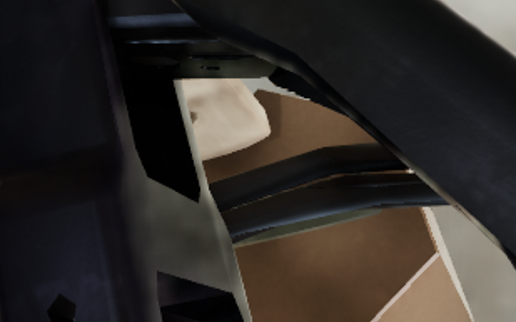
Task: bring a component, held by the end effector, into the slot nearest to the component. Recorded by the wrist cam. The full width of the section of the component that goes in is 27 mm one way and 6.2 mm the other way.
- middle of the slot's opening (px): (295, 211)

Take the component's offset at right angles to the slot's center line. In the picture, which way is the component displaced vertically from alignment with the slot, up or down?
Up

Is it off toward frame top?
Yes

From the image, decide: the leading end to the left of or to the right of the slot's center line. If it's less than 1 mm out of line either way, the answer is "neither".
left

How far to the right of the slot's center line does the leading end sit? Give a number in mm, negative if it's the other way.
-13.4
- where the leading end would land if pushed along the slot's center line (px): (212, 150)

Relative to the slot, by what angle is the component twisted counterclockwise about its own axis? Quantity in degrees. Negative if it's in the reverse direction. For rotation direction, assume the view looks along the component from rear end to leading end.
-0.9

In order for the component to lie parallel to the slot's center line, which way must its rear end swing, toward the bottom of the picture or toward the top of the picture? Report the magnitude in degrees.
up, 2.1°
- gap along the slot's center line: 2.1 mm
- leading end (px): (209, 146)
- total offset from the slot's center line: 19.9 mm
